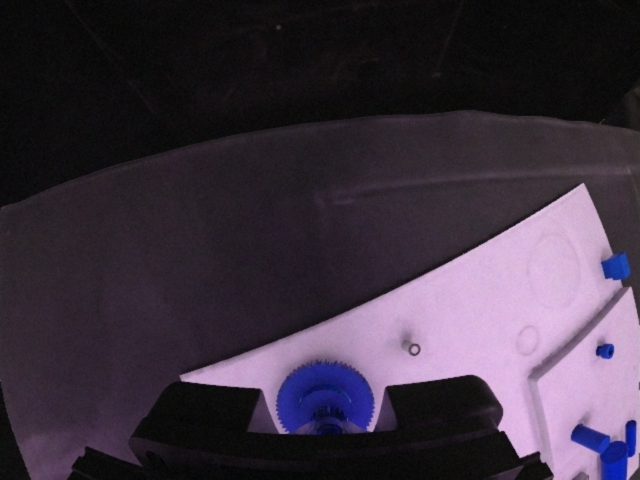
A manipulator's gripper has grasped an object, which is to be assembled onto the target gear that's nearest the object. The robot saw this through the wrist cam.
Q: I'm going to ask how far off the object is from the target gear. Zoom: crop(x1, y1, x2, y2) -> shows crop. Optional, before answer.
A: crop(280, 360, 390, 470)
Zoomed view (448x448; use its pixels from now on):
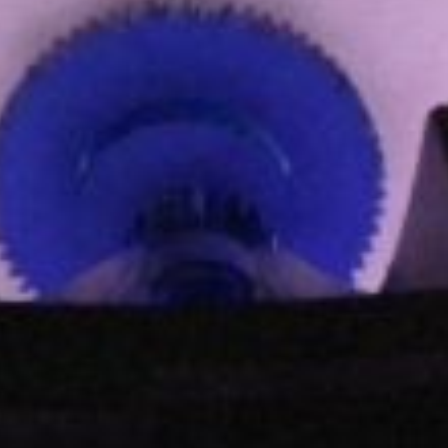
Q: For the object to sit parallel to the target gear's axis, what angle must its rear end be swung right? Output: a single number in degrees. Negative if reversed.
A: -1
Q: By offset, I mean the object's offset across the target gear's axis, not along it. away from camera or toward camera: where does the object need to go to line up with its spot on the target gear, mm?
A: toward camera, 3.8 mm
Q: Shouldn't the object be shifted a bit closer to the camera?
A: Yes
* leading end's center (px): (198, 248)
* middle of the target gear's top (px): (184, 221)
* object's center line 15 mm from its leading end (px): (201, 292)
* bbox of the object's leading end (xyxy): [122, 181, 275, 311]
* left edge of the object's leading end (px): (122, 248)
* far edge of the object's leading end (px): (199, 312)
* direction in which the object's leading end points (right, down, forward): [0.01, 0.18, 0.98]
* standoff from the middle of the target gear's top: 1.5 mm
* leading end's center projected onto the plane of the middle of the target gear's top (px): (198, 244)
